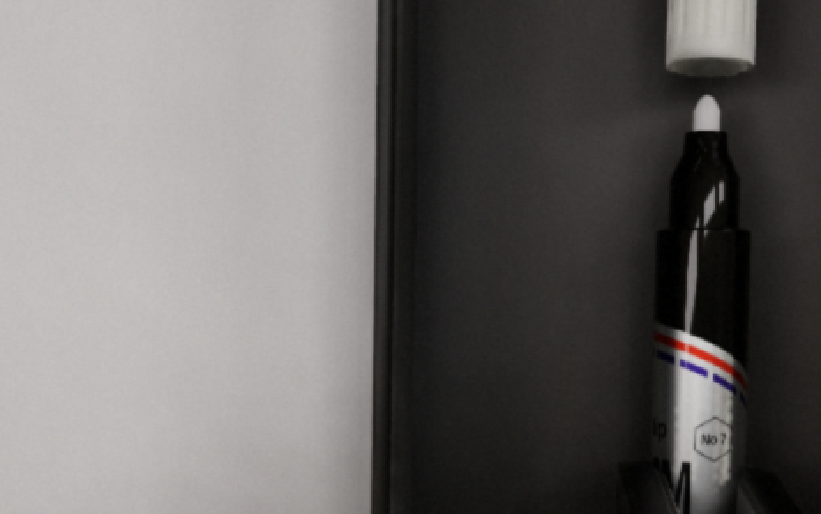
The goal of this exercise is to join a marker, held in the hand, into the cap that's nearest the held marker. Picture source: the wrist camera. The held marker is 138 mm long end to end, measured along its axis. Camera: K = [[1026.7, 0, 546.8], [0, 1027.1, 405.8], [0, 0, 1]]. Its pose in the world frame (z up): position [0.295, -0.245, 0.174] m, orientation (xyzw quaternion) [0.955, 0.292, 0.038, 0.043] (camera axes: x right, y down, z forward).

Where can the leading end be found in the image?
(707, 94)
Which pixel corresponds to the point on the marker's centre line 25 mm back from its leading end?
(703, 255)
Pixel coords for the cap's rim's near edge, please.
(709, 59)
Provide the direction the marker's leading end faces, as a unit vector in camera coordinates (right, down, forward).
[0.01, -0.99, -0.10]
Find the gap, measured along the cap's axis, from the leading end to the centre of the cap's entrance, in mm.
3.7
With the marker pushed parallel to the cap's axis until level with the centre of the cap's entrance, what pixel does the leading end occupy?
(708, 70)
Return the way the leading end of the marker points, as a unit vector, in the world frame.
[-0.55, 0.83, 0.00]
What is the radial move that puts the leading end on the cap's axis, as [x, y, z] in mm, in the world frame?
[-0.1, -0.1, 1.5]
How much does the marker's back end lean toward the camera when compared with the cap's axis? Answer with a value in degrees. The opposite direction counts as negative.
0
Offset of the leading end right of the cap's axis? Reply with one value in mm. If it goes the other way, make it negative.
-0.2
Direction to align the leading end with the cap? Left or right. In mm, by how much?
0.2 mm right
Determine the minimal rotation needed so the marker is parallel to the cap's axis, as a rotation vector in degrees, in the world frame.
[0, 0, -1]
